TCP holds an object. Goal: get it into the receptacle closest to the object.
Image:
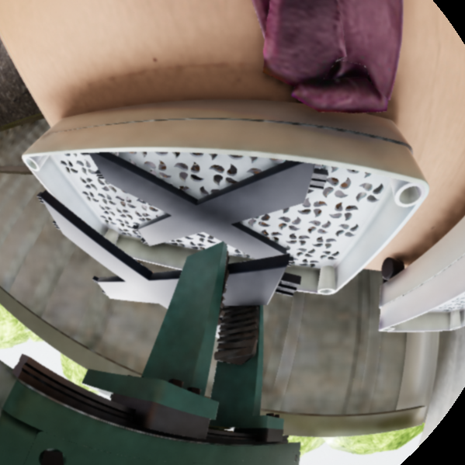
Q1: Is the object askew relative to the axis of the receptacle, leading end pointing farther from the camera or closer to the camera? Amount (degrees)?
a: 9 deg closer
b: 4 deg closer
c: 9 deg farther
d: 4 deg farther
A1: c
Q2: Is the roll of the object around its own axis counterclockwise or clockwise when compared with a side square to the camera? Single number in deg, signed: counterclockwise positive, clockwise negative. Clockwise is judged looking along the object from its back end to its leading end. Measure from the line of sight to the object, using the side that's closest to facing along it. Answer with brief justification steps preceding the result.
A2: Across its leading end, its midline runs from [79, 252] to [271, 320]
Square to the camera, that would run from [68, 230] to [254, 331]
So it's rolled about 22° counterclockwise
Final answer: +22
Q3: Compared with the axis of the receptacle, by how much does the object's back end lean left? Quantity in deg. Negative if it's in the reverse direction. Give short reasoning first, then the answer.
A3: Leading end at [159, 285]
10 mm back along its center line: [153, 296]
If it were straight, that would be at [154, 297]
The difference has a component of 1.7 px left
At about 1.34 px/mm, that's 1.7 / 1.34 = 1.3 mm
Its back end leans asin(1.3 / 10) = 7° that way, so its leading end points right
Final answer: +7
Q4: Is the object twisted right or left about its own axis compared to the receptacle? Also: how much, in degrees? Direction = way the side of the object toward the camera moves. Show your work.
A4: Across its leading end, its midline runs from [79, 252] to [271, 320]
Matched to the receptacle, that would run from [81, 255] to [272, 318]
So it's rolled about 3° right
Final answer: right, 3 deg
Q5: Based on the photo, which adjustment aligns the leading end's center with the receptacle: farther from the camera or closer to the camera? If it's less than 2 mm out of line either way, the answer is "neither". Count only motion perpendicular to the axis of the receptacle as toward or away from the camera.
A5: closer
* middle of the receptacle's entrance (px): [191, 235]
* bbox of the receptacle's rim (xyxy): [21, 157, 428, 294]
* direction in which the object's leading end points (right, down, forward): [0.41, -0.67, 0.62]
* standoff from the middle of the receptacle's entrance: 43.4 mm
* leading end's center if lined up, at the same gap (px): [173, 287]
